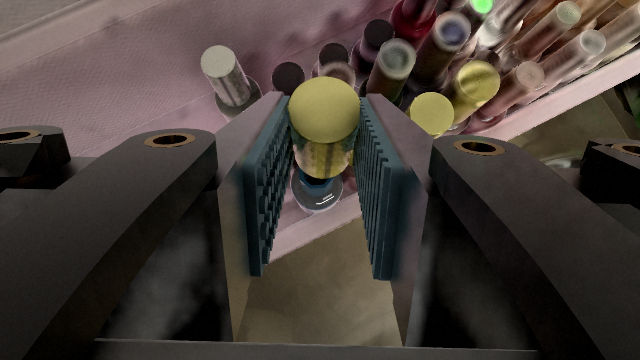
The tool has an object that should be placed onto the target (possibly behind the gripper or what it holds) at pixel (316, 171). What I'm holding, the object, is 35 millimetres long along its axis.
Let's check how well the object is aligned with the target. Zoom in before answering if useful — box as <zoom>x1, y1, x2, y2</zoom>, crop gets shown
<zoom>250, 80, 380, 210</zoom>
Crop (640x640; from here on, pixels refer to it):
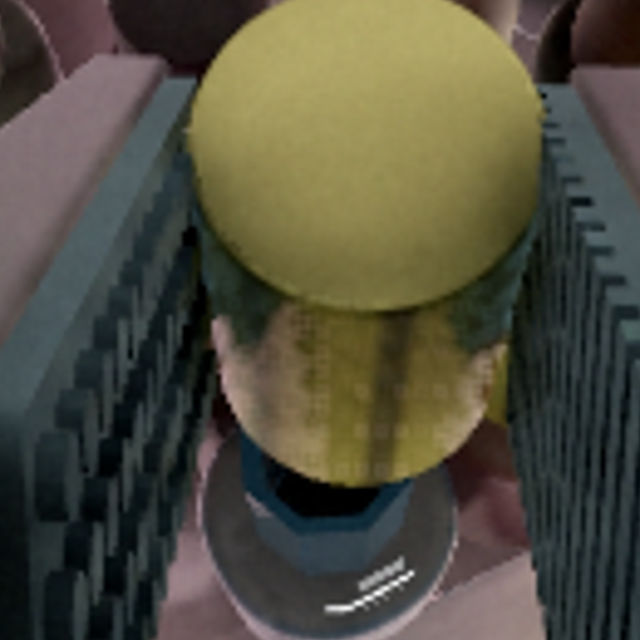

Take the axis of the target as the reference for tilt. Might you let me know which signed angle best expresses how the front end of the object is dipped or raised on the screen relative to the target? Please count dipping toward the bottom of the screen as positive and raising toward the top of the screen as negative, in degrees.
+6°

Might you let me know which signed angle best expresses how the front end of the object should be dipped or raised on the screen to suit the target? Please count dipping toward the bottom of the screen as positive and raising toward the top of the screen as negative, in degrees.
-6°

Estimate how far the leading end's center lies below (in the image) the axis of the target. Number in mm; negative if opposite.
-3

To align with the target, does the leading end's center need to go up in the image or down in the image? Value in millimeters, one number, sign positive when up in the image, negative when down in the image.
-3

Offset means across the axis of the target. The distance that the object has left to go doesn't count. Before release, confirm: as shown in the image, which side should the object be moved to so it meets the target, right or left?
Left

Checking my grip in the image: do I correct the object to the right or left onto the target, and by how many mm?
Left, 3 mm

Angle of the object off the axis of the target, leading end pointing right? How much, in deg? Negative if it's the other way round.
0

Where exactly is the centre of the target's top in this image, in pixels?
(326, 448)

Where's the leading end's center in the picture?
(358, 352)

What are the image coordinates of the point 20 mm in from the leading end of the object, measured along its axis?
(363, 247)

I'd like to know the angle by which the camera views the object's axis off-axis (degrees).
20

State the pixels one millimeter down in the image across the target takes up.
11.1

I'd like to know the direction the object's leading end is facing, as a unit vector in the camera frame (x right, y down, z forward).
[-0.01, 0.26, 0.96]

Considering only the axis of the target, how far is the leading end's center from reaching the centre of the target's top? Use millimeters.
Unclear from nearly end-on: probably 11 to 28 mm. A side view would settle it.

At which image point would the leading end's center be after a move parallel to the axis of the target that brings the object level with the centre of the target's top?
(355, 417)

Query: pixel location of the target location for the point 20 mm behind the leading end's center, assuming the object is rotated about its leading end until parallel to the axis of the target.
(362, 278)

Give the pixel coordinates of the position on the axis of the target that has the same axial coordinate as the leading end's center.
(324, 388)
